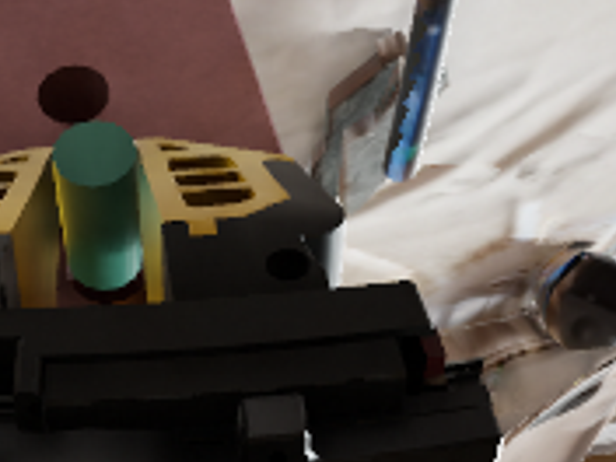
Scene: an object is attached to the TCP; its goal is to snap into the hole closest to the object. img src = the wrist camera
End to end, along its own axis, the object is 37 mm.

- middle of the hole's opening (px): [108, 266]
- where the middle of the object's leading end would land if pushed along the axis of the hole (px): [106, 268]
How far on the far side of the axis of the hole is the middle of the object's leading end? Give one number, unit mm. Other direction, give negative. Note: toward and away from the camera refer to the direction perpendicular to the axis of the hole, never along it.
0
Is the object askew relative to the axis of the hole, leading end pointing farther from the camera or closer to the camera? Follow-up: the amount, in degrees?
closer, 4.1°
